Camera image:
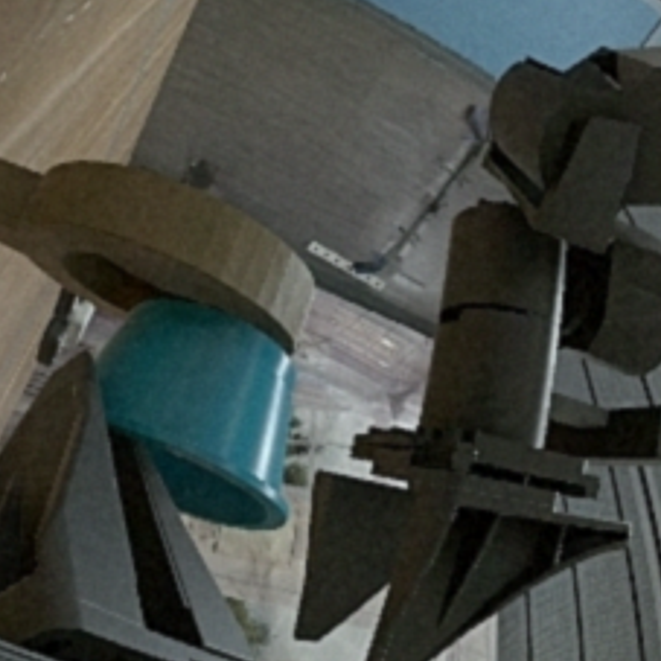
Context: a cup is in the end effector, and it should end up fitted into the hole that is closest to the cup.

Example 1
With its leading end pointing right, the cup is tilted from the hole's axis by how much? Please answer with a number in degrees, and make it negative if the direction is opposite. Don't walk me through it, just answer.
1

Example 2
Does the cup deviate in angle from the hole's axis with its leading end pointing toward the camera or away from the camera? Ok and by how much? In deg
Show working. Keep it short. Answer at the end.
If it were straight, the cup would be seen about 78° from end-on
It's seen about 65° from end-on
Its back end leans 78 - 65 = 13° toward the camera, so its leading end points away from the camera
Answer: Away, 13°

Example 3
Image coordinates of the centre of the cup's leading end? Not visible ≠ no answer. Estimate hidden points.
[210, 352]

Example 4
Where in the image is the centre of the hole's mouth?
[150, 300]

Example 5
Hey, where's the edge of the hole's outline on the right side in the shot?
[240, 339]

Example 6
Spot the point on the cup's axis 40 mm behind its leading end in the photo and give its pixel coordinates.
[160, 471]

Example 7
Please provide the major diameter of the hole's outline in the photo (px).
197 px

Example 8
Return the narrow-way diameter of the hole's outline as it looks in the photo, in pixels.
49 px

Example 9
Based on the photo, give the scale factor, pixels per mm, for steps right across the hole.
3.2

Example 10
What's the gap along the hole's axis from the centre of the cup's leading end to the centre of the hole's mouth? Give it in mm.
8.2 mm

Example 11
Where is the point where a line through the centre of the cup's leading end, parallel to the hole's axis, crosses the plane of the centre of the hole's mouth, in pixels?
[219, 328]

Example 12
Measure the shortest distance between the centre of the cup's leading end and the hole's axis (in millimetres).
23.2 mm
